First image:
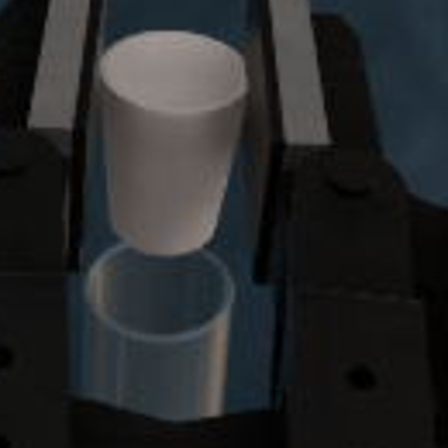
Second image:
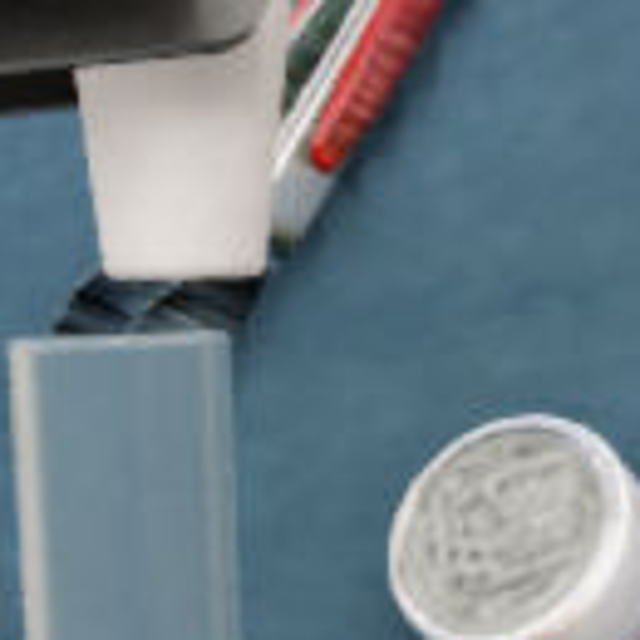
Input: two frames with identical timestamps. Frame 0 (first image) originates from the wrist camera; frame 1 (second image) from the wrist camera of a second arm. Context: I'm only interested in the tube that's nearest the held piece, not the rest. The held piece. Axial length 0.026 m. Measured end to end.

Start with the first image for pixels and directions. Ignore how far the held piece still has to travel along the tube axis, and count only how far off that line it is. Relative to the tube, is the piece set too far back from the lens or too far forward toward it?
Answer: Too far back from the lens, 6.6 mm.
